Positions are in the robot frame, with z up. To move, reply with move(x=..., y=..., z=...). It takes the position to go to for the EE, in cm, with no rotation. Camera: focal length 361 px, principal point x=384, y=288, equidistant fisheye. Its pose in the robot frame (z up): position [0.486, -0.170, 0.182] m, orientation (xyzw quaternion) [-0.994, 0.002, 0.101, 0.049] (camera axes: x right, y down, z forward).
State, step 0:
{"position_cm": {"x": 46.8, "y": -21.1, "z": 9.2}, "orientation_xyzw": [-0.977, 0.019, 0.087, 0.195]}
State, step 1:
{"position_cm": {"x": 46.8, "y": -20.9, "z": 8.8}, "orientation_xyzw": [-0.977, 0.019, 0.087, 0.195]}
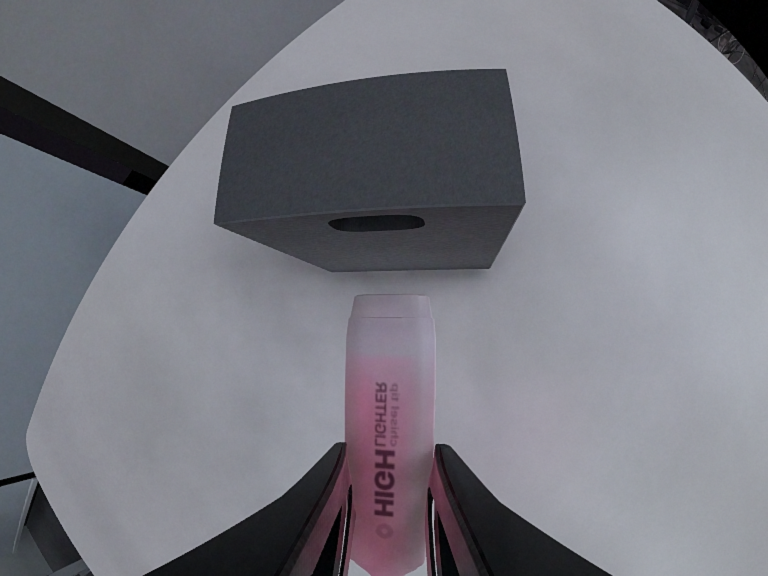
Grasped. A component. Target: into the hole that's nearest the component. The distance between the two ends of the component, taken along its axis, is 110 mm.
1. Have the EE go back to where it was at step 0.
move(x=46.8, y=-21.1, z=9.2)
